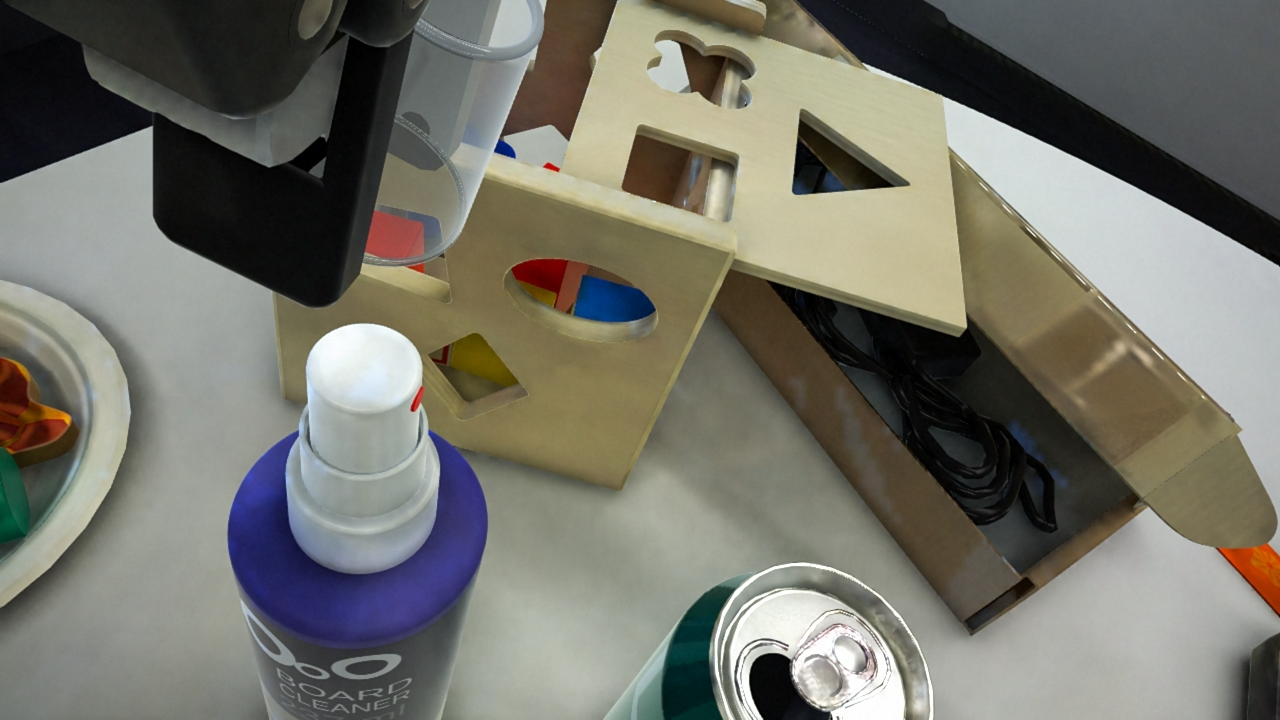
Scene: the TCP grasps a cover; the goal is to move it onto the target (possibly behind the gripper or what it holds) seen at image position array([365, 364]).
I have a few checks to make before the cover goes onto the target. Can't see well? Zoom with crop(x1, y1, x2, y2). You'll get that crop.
crop(20, 0, 710, 690)
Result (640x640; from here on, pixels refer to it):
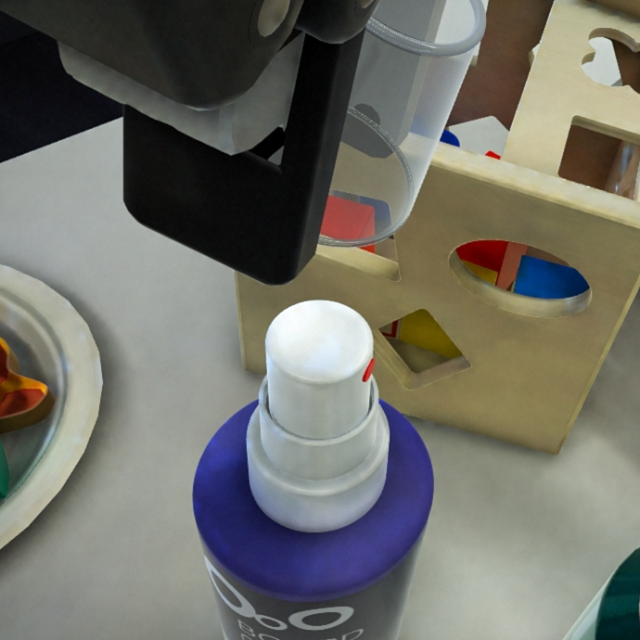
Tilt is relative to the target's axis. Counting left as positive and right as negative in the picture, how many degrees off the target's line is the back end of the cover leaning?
-15.6°
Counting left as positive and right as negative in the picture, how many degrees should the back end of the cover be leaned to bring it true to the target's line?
15.6°
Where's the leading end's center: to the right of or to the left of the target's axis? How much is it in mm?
Left, 0.4 mm
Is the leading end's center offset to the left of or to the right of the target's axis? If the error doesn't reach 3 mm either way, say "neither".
neither
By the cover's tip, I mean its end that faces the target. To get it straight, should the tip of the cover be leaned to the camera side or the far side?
Lean it 5.7° to the camera side.
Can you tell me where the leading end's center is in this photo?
[321, 168]
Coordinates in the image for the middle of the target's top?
[320, 338]
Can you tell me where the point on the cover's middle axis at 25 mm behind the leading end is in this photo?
[386, 29]
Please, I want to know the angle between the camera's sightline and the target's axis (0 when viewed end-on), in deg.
36.3°
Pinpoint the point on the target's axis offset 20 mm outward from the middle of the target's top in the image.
[322, 260]
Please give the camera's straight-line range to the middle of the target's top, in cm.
14.8 cm
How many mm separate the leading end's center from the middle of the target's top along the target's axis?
38.6 mm
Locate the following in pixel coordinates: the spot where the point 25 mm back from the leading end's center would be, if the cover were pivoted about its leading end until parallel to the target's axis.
[325, 0]
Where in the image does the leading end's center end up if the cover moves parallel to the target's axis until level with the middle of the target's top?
[318, 338]
